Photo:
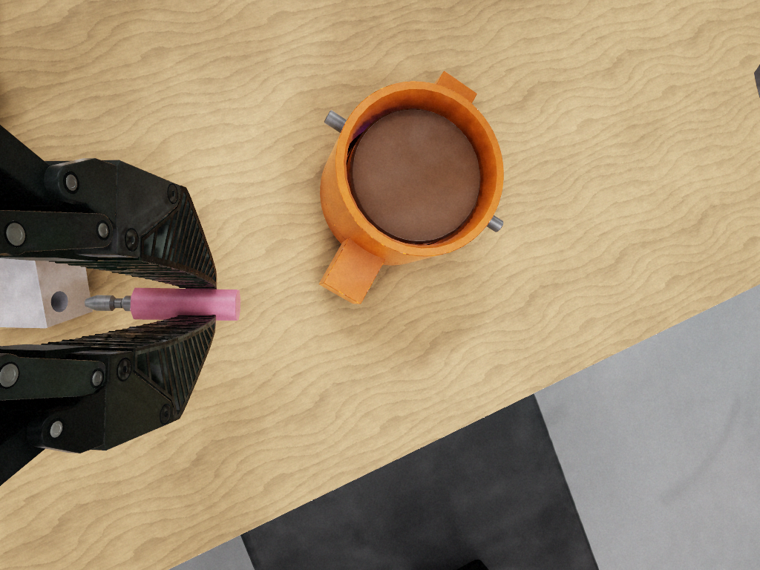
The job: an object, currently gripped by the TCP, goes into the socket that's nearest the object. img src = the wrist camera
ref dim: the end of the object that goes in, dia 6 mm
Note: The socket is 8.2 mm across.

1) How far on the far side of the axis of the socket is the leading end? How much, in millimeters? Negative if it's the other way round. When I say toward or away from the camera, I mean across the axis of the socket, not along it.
-3.8
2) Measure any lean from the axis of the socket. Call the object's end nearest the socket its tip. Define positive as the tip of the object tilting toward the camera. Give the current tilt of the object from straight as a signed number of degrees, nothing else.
18
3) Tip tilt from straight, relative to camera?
18° toward the camera.
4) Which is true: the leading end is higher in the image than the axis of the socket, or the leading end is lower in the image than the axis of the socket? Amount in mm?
lower, 0.3 mm
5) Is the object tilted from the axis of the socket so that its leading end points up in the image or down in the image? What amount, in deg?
0°
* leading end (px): (85, 302)
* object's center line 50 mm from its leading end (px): (222, 304)
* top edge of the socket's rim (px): (60, 291)
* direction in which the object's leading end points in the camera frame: [-0.99, -0.02, -0.12]
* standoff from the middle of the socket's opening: 15.2 mm
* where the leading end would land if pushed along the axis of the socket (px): (51, 302)
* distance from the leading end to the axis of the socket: 3.8 mm
